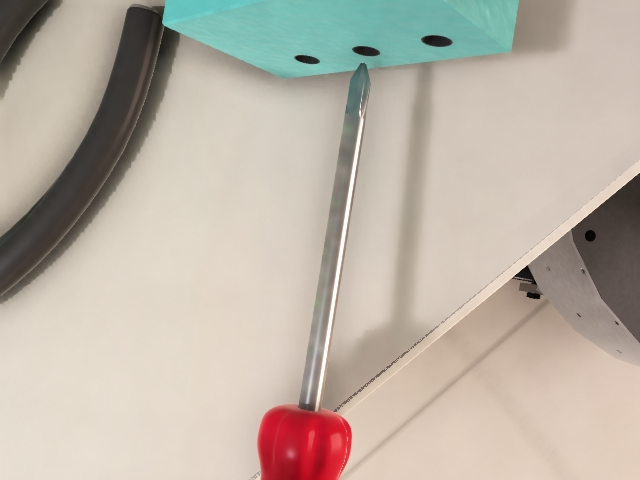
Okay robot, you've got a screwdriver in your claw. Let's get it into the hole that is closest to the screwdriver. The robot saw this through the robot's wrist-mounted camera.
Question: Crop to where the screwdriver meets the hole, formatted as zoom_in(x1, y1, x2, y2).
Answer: zoom_in(270, 0, 460, 190)
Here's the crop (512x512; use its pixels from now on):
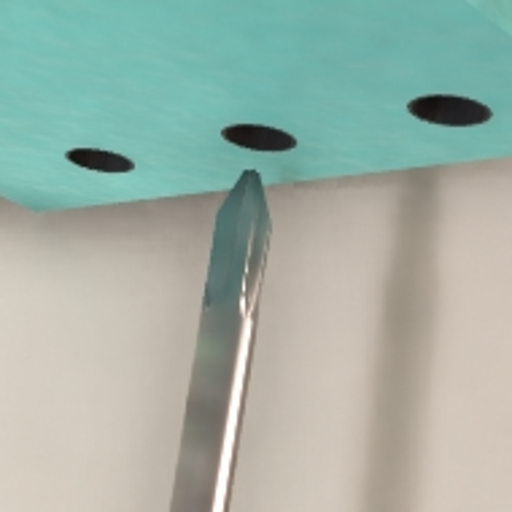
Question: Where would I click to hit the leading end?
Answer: (252, 171)
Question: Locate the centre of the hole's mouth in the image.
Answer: (258, 138)
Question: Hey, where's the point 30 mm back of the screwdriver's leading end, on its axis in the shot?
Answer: (206, 461)
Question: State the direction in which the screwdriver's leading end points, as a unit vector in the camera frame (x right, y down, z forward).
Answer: [0.16, -0.98, 0.12]
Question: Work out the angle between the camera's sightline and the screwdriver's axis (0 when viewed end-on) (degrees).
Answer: 67 deg
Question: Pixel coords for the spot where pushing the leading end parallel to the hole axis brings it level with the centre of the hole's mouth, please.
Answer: (256, 144)
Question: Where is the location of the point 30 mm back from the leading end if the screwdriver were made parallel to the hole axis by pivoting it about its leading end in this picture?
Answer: (206, 466)
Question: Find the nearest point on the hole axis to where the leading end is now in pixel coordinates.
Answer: (254, 165)
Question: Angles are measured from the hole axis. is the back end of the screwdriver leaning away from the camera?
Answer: no
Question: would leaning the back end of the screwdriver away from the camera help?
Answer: yes
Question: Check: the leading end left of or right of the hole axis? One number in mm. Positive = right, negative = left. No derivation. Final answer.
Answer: -0.2
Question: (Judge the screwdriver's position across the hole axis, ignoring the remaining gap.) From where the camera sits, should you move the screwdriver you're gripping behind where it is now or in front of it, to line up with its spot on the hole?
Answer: In front
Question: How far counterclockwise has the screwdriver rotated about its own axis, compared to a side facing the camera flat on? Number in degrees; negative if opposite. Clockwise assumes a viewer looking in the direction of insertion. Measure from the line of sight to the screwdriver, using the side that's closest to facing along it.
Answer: 30
